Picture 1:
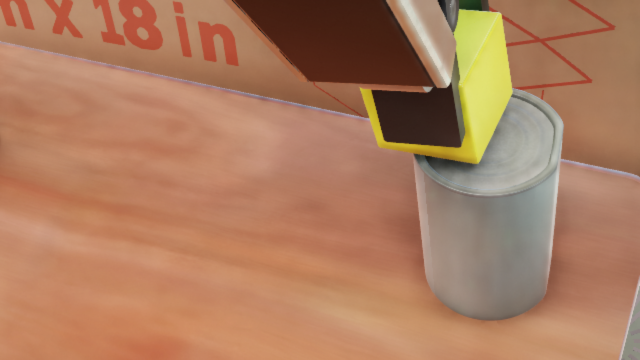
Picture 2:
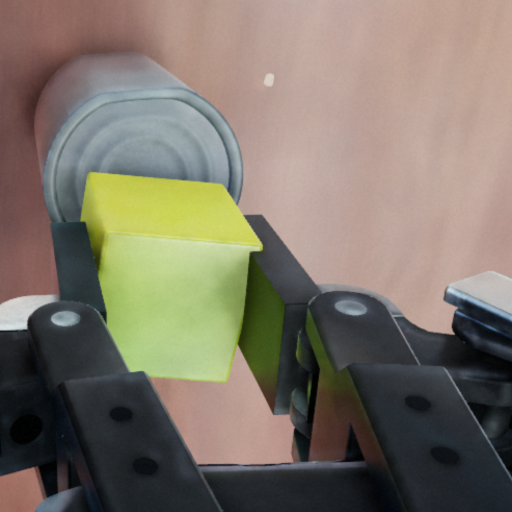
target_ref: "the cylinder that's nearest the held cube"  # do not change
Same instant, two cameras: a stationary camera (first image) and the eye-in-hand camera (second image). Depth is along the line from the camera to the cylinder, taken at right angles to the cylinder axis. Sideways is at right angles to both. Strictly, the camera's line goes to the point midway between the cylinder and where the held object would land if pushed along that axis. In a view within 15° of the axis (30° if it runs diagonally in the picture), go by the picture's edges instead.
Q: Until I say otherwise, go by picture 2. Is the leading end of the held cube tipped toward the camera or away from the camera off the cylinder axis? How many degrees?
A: toward, 7°
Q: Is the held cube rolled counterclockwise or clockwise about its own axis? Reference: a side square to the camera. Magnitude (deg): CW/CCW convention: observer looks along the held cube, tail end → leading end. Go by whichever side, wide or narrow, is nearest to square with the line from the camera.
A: clockwise, 28°
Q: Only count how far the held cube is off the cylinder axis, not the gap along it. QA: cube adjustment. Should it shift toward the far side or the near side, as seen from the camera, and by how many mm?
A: Near side, 11 mm
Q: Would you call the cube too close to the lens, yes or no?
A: No
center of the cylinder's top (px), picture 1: [488, 139]
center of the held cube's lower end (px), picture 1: [445, 120]
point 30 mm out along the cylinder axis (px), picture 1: [487, 57]
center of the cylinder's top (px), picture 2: [142, 181]
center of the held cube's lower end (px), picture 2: [143, 241]
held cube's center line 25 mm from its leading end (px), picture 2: [165, 300]
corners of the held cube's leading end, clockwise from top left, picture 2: [87, 170], [224, 182], [194, 307], [67, 296]
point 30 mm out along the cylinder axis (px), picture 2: [168, 225]
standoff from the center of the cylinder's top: 5 mm
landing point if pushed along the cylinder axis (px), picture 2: [139, 234]
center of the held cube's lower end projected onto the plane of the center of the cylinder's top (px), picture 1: [446, 132]
